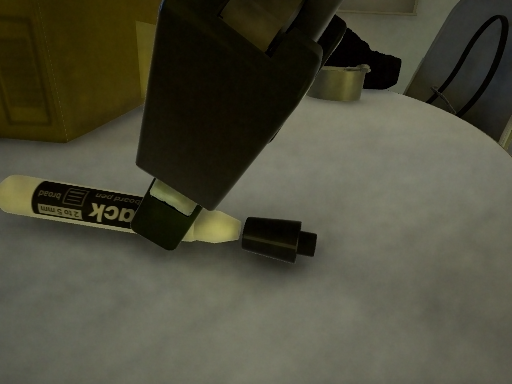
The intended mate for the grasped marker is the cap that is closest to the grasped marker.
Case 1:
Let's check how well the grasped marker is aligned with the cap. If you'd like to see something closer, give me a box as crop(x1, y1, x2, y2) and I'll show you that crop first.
crop(190, 180, 290, 280)
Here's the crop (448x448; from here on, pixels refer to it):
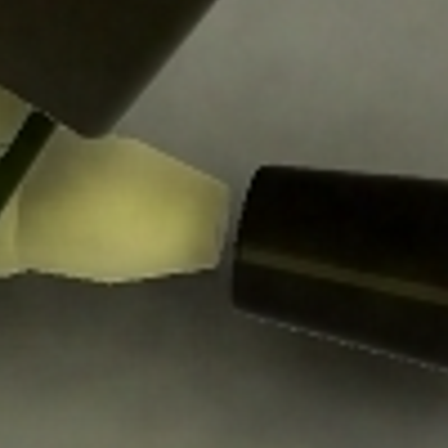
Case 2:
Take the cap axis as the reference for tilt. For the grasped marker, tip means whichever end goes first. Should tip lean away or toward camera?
toward
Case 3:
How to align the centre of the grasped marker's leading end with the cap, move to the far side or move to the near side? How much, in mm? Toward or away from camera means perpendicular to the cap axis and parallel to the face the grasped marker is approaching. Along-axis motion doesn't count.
Can't tell exactly from this view: probably between 5.0 mm to the near side and 5.0 mm to the far side. A closer look or another angle would help.
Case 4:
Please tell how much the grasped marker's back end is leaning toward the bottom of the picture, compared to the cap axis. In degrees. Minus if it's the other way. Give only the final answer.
1
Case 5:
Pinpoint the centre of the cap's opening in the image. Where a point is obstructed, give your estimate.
(254, 238)
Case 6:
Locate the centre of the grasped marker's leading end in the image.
(222, 227)
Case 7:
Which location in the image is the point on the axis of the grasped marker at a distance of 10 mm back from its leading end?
(124, 210)
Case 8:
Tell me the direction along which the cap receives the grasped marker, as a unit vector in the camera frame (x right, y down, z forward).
[0.97, 0.15, -0.18]
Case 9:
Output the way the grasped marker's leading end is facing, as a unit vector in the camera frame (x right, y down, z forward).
[0.98, 0.15, -0.09]
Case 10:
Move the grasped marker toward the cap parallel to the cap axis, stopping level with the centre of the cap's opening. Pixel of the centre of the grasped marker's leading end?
(255, 232)
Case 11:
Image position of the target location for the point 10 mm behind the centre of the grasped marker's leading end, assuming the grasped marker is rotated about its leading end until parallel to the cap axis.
(126, 209)
